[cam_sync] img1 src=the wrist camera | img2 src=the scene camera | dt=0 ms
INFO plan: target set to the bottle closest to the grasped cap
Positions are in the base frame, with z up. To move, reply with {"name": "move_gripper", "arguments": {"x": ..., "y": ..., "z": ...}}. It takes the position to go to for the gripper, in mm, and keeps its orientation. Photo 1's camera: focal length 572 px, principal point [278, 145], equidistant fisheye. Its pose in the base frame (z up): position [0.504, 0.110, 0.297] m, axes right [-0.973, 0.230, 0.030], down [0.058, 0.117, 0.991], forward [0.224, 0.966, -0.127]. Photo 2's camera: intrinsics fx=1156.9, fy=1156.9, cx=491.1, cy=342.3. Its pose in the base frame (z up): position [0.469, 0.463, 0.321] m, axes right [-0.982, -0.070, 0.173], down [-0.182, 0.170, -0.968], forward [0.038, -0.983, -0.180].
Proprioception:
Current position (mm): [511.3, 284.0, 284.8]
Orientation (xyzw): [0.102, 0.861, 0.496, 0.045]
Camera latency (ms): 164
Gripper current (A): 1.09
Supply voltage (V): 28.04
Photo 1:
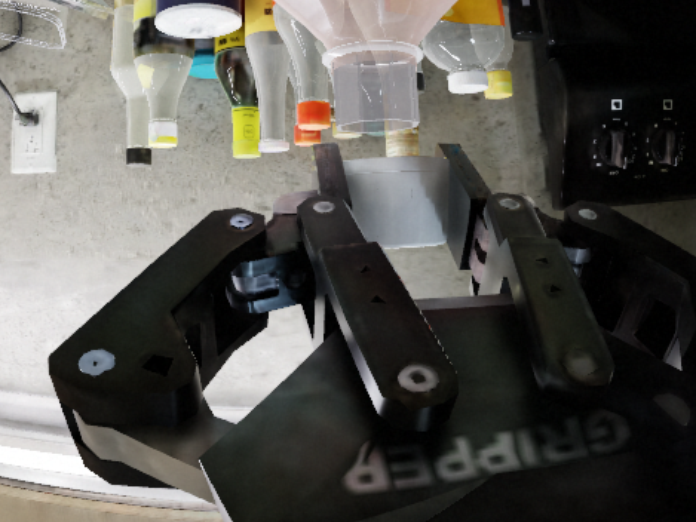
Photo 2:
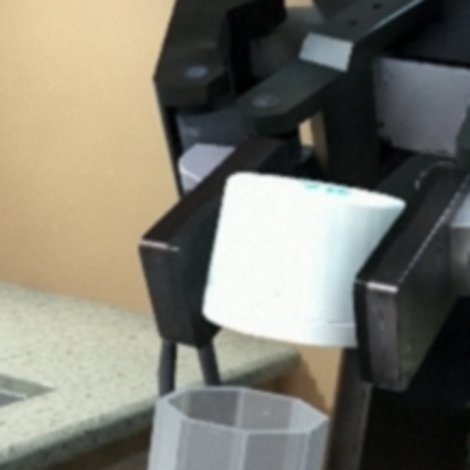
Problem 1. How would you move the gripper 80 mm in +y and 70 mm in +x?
{"name": "move_gripper", "arguments": {"x": 581.3, "y": 364.0, "z": 284.8}}
